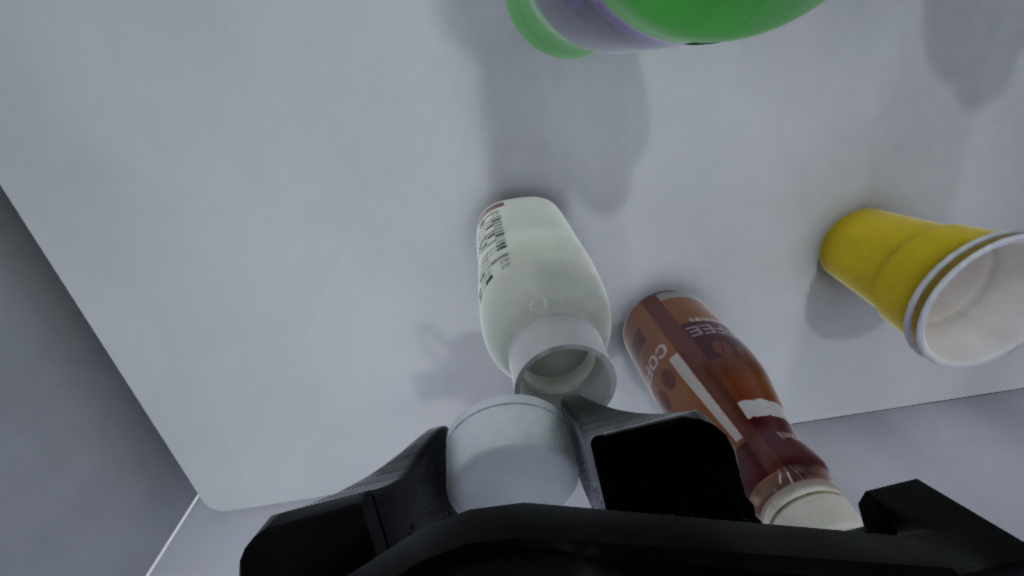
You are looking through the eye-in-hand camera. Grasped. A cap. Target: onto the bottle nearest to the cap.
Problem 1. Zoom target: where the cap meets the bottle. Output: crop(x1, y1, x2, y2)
crop(260, 150, 680, 570)
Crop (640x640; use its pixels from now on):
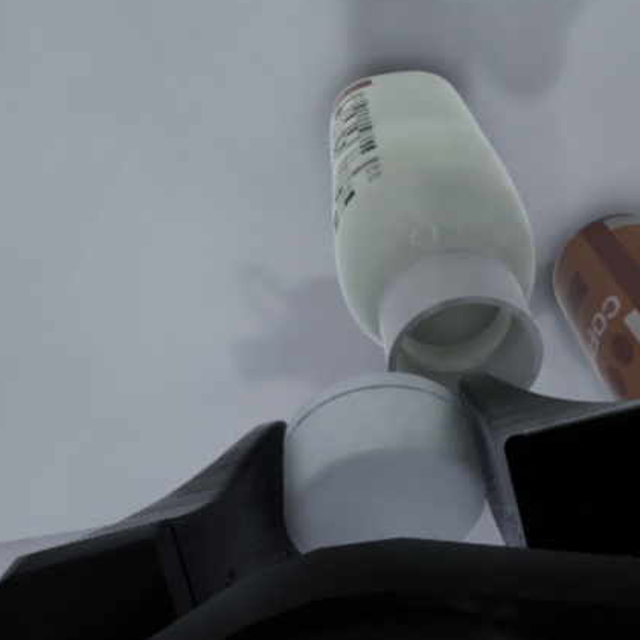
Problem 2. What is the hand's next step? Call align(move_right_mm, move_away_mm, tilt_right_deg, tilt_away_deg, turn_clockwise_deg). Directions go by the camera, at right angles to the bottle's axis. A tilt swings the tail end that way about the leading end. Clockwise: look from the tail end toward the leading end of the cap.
align(21.5, -10.4, -1, -4, 0)
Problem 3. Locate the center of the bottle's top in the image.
(466, 362)
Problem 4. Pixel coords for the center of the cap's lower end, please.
(377, 442)
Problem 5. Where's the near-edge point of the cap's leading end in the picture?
(360, 374)
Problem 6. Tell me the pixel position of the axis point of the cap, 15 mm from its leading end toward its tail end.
(385, 504)
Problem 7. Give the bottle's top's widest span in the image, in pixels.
159 px
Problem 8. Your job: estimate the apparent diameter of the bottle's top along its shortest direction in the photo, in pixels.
123 px
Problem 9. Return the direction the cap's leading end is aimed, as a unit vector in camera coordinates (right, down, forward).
[-0.11, -0.49, 0.86]
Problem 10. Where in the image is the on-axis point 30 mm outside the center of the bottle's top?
(500, 474)
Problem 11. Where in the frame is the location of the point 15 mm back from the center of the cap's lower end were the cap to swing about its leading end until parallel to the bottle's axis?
(383, 501)
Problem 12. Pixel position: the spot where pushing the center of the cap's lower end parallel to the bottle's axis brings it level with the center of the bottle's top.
(375, 418)
